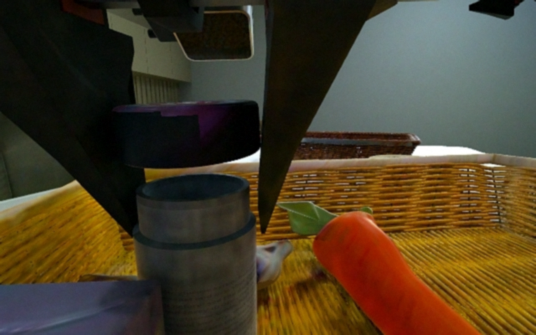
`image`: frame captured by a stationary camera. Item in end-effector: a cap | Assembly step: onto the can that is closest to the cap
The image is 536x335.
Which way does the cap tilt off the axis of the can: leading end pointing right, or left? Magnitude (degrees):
3° right

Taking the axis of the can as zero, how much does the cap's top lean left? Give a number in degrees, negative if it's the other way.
3

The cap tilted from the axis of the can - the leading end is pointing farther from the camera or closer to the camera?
Farther

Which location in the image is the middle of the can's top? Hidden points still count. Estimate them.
x=195, y=184

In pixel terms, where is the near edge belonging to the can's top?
x=196, y=201

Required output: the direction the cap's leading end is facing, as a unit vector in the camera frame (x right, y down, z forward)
[0.03, 0.96, 0.28]

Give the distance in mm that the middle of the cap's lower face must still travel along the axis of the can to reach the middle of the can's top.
12.3 mm

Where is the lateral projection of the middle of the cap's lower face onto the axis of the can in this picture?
x=193, y=151

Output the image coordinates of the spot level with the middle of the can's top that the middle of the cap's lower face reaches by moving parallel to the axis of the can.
x=196, y=182
